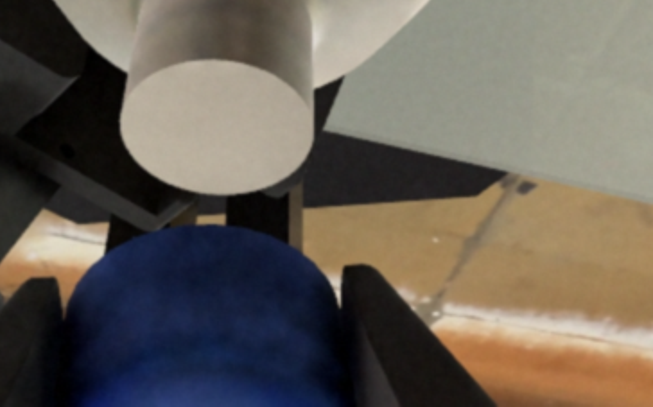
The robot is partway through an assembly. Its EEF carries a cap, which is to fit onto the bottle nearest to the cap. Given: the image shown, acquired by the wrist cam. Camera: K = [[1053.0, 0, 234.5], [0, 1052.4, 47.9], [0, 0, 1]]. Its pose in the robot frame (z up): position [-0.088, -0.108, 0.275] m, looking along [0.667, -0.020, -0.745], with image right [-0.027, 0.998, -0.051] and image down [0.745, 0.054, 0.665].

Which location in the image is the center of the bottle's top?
(216,131)

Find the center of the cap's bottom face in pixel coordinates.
(203,329)

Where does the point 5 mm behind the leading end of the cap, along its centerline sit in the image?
(204,367)

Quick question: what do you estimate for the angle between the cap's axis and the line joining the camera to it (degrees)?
46 degrees

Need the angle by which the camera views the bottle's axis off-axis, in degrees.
46 degrees

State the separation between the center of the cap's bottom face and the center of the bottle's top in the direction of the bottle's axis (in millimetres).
30 mm

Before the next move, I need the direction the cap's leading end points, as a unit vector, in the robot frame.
[0.19, -0.09, -0.98]

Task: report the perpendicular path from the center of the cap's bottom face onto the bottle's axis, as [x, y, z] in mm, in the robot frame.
[1.7, -0.5, 0.0]

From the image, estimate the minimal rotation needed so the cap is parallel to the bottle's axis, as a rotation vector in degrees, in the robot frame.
[5, 11, 0]

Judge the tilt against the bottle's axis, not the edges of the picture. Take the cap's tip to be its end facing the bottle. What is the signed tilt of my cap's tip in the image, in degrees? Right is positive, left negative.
-4°

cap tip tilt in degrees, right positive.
-4

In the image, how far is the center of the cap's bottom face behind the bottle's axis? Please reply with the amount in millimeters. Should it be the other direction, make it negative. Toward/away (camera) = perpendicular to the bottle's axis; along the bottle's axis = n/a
-2

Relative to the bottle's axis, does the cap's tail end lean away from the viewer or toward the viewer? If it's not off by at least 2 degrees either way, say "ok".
Toward

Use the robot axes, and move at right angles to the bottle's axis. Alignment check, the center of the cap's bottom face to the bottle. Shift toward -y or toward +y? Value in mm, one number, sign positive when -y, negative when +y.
1

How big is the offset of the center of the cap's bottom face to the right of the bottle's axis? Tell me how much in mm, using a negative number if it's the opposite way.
0
